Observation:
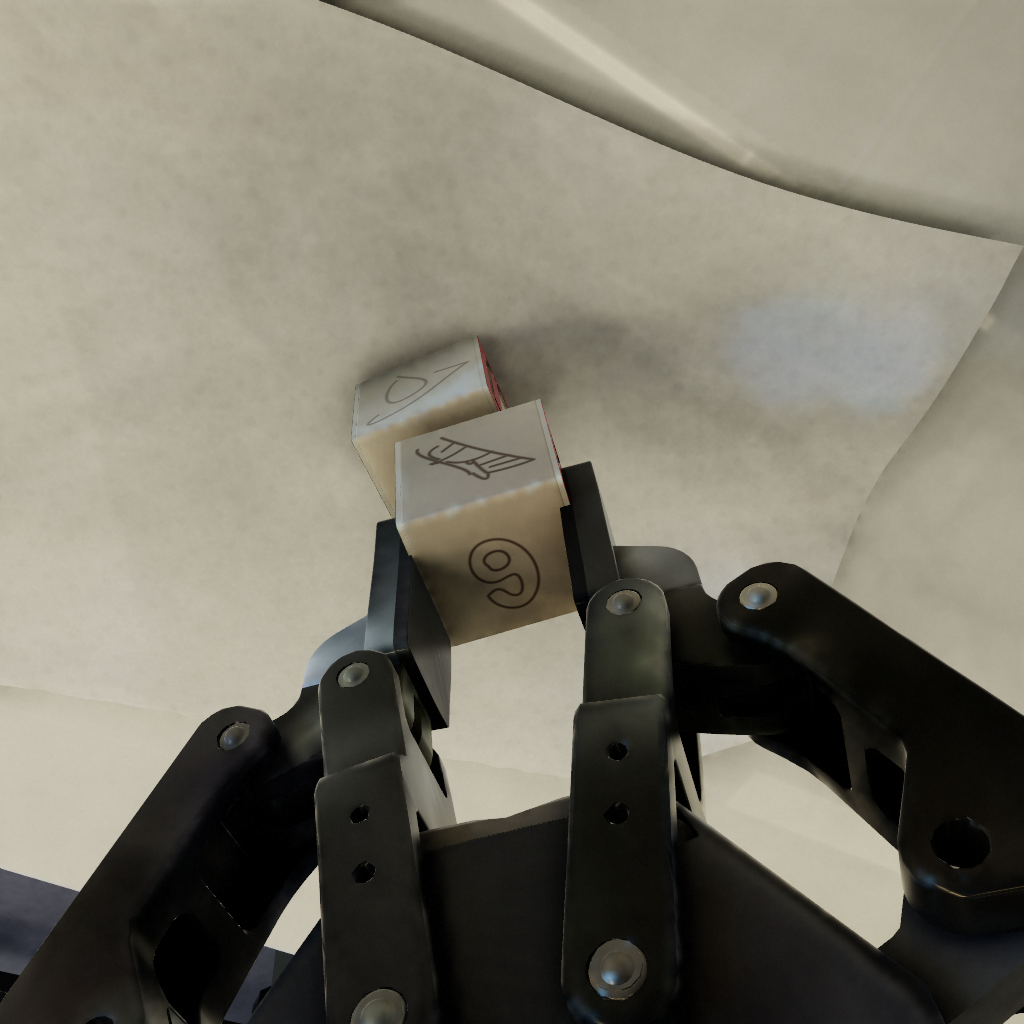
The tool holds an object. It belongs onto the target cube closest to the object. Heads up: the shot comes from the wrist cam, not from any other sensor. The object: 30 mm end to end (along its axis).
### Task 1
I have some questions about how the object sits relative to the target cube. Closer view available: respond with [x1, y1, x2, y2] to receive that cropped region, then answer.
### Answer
[280, 230, 780, 730]
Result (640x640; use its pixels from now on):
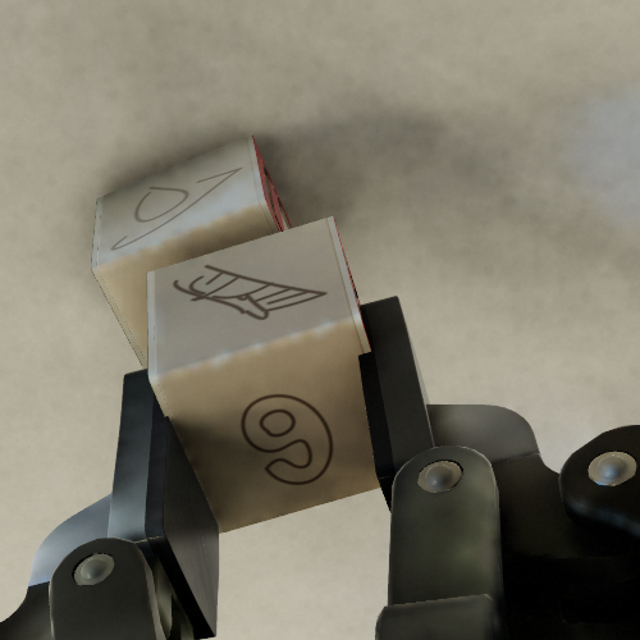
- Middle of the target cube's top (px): [214, 311]
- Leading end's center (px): [267, 321]
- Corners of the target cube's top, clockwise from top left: [89, 268], [265, 197], [332, 351], [167, 415]
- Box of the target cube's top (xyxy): [89, 197, 332, 415]
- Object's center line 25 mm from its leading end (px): [281, 412]
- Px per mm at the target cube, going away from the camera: 5.5
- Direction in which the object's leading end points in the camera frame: [-0.10, -0.54, 0.83]
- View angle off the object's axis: 32°
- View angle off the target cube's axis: 27°
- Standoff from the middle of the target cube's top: 5.6 mm
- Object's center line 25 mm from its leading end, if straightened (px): [280, 403]
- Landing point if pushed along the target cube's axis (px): [264, 305]
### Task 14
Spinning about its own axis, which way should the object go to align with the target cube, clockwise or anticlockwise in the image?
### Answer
It should go anticlockwise.
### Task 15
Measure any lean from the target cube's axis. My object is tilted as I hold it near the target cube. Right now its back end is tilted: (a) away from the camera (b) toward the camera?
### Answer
a
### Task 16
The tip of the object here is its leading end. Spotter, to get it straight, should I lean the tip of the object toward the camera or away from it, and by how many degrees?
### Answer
Away from the camera, 4°
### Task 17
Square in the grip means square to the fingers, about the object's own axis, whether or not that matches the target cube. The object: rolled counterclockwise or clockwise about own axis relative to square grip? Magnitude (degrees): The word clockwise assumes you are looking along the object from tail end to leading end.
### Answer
Clockwise, 1°
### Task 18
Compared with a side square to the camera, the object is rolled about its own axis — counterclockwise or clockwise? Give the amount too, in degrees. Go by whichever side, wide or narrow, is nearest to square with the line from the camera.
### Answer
Counterclockwise, 9°
